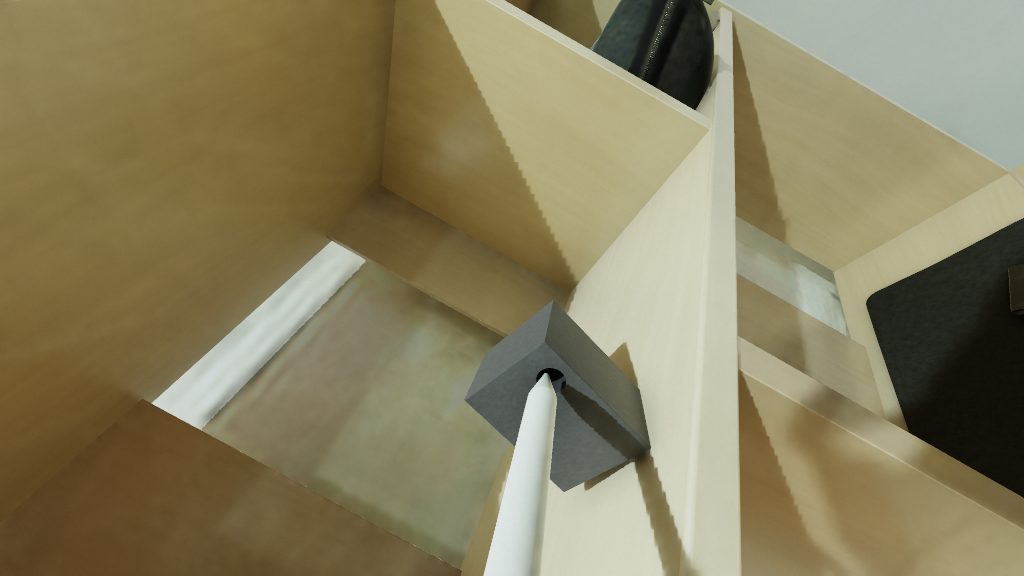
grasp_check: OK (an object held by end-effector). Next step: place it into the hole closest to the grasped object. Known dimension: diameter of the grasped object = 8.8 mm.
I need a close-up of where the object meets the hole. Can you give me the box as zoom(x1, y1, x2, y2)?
zoom(480, 320, 620, 460)
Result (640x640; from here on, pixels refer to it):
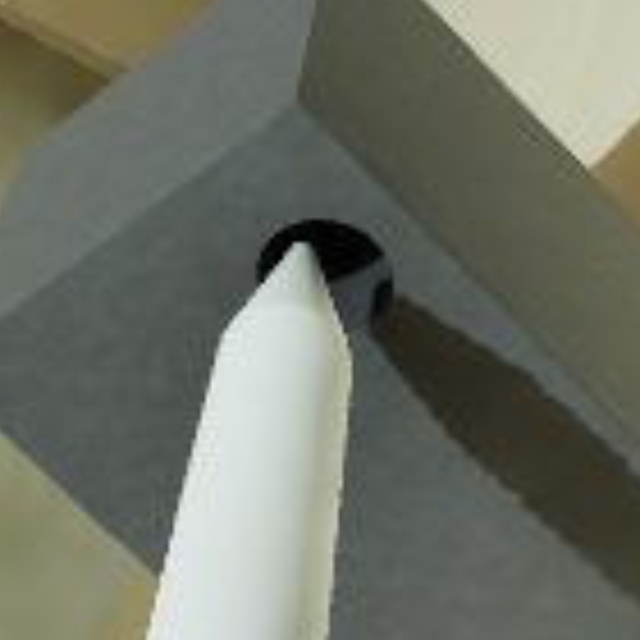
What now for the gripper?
Swing the object's tail end 10° away from the camera, pivoting on its leading end. Shift the object 1.9 mm right and 3.0 mm away from the camera. Then guide it straight in.
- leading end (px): [303, 251]
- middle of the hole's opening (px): [325, 277]
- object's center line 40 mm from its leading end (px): [247, 581]
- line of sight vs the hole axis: 37°
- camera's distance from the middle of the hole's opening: 13.6 cm
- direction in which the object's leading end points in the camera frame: [0.16, -0.22, 0.96]
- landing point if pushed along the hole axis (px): [305, 240]
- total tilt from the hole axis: 10°
